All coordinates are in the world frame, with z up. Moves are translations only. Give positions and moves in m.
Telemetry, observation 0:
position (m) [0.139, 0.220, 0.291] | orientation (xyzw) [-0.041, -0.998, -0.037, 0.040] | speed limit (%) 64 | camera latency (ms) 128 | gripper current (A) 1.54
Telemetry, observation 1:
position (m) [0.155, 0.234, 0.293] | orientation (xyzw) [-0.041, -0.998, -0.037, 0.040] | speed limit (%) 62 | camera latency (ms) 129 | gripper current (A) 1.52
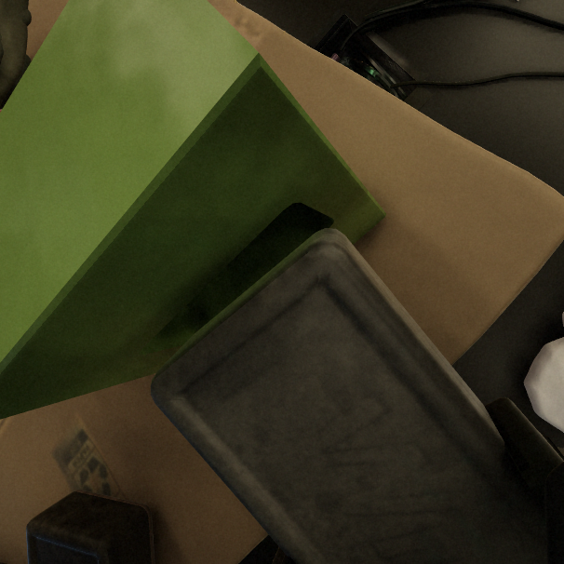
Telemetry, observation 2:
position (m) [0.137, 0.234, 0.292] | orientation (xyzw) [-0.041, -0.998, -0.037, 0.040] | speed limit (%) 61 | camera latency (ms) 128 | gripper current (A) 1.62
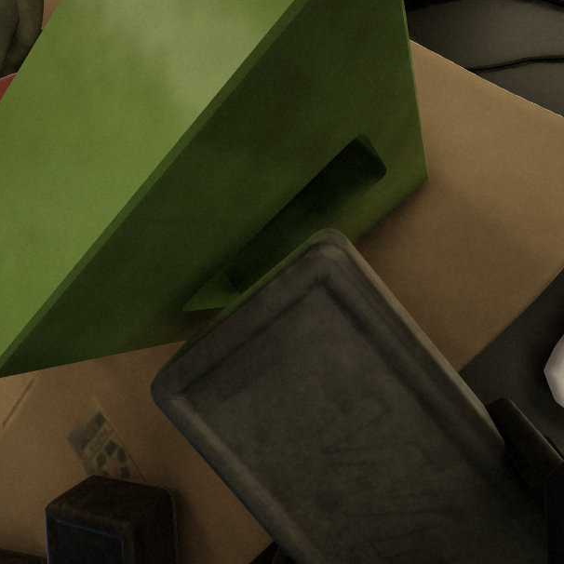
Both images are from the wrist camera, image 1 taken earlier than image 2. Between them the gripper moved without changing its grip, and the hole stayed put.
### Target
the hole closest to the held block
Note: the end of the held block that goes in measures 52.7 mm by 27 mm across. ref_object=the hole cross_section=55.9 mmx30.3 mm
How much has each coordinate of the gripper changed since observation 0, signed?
[-0.002, 0.014, 0.001]

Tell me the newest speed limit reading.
61%
